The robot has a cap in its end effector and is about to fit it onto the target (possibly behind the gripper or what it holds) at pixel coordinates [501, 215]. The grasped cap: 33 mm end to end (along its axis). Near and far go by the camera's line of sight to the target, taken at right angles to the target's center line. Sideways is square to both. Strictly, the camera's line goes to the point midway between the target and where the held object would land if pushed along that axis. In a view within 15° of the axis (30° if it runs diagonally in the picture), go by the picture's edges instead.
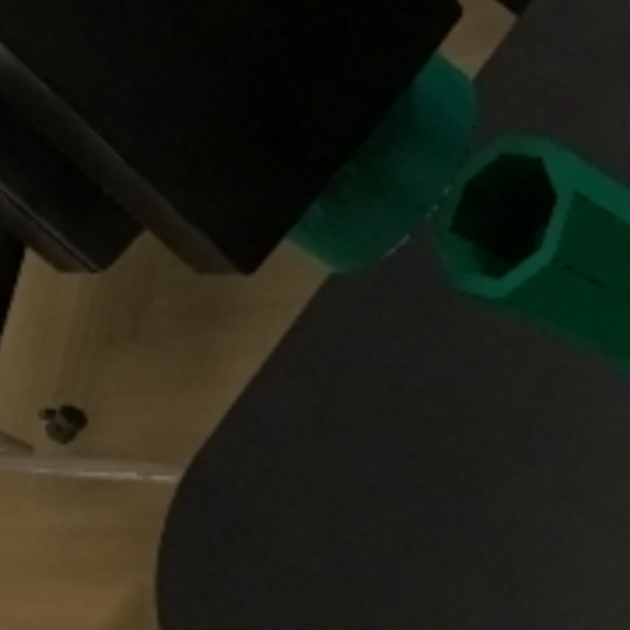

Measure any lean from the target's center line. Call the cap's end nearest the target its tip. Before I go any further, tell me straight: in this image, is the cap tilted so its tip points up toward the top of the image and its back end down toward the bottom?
No
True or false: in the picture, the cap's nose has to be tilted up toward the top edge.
True
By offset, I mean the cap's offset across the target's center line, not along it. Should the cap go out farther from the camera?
No
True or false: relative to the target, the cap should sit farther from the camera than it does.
False
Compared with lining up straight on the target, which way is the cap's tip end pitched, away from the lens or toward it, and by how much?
Toward the lens, 11°
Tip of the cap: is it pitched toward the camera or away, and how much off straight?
Toward, 11°
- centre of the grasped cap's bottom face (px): [390, 169]
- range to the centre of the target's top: 8.3 cm
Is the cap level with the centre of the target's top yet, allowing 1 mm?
no
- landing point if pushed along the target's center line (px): [450, 201]
